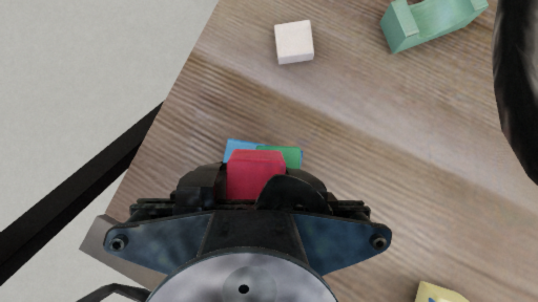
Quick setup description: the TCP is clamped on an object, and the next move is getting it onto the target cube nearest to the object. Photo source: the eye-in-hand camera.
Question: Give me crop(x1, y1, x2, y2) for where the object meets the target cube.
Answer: crop(200, 80, 340, 220)
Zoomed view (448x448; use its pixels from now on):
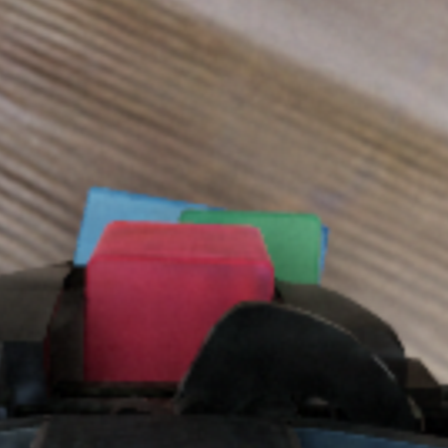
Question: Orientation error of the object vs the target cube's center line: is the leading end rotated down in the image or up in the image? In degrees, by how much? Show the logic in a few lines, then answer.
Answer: Leading end at (178, 298)
20 mm back along its center line: (178, 331)
If it were straight, that would be at (160, 300)
The difference has a component of 31.1 px down in the image
At about 5.92 px/mm, that's 31.1 / 5.92 = 5.3 mm
Its rear end leans asin(5.3 / 20) = 15° that way, so its leading end points up in the image
=> 15 deg up
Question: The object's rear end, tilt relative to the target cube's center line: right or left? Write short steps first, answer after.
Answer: Leading end at (178, 298)
20 mm back along its center line: (178, 331)
If it were straight, that would be at (160, 300)
The difference has a component of 17.1 px right
At about 5.83 px/mm, that's 17.1 / 5.83 = 2.9 mm
Its rear end leans asin(2.9 / 20) = 8° that way, so its leading end points left
=> right
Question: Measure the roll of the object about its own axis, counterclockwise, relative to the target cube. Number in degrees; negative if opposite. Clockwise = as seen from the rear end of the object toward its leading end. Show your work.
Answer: Across its leading end, its midline runs from (101, 294) to (254, 302)
Matched to the target cube, that would run from (101, 296) to (255, 300)
So it's rolled about 2° clockwise
=> -2
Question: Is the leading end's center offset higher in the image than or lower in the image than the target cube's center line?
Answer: lower
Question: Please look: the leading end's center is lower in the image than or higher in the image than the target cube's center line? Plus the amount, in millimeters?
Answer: 3.1 mm lower
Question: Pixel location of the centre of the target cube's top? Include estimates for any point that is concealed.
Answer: (245, 283)
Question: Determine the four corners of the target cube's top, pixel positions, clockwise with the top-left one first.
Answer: (176, 206), (322, 212), (316, 361), (169, 353)
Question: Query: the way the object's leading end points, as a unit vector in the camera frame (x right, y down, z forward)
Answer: [-0.05, -0.19, 0.98]
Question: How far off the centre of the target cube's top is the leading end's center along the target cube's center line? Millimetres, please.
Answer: Can't tell exactly from nearly end-on: about 4 to 22 mm. A look from the side would help.
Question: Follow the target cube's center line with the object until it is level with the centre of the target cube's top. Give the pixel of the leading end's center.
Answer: (185, 298)
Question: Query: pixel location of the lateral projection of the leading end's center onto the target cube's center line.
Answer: (242, 282)
